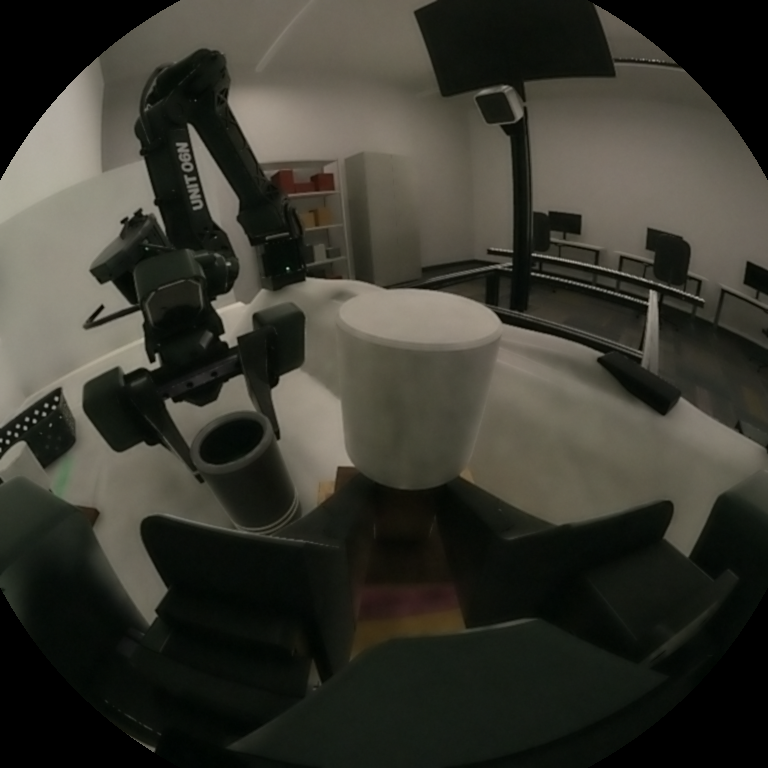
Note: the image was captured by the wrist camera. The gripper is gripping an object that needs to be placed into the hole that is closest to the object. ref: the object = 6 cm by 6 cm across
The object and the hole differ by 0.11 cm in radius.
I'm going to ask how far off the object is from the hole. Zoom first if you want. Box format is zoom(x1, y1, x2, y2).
zoom(140, 140, 610, 610)
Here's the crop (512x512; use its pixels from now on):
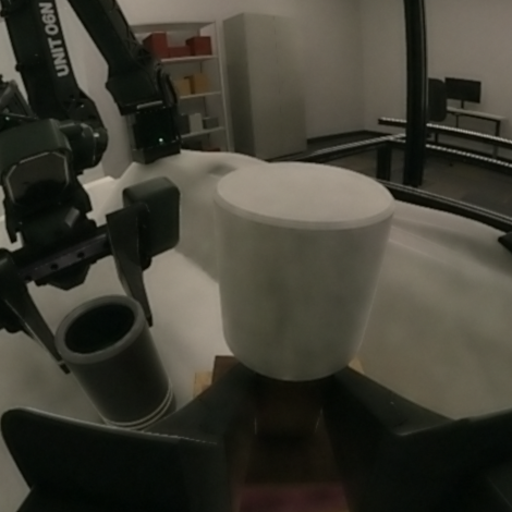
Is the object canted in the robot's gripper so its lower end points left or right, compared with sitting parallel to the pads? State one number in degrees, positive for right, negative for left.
0
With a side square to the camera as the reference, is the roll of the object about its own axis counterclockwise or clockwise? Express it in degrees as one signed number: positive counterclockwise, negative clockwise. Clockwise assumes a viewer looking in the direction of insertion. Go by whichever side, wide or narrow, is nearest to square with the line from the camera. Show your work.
Across its lower end, its midline runs from (209, 420) to (355, 418)
Square to the camera, that would run from (210, 412) to (356, 426)
So it's rolled about 8° counterclockwise
Final answer: +8
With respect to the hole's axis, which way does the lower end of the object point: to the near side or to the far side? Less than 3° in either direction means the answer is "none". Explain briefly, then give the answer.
Lower end at (283, 421)
50 mm back along its center line: (292, 337)
If it were straight, that would be at (277, 333)
The difference has a component of 4.3 px to the near side
At about 2.29 px/mm, that's 4.3 / 2.29 = 1.9 mm
Its top leans asin(1.9 / 50) = 2° that way, so its lower end points to the far side
Final answer: none
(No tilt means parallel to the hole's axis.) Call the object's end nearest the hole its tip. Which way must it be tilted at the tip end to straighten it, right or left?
right
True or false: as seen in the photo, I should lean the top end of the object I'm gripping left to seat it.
True
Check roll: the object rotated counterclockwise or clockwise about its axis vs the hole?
clockwise
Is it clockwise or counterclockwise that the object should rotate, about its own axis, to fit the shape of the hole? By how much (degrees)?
5° counterclockwise
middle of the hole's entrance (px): (282, 441)
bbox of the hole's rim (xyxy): [213, 380, 367, 510]
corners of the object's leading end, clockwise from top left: (216, 365), (343, 364), (367, 483), (201, 487)
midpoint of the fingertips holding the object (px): (287, 373)
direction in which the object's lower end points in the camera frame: [-0.02, 0.84, 0.54]
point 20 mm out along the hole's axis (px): (280, 418)
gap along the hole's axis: 18.3 mm
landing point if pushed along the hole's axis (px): (284, 442)
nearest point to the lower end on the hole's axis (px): (280, 420)
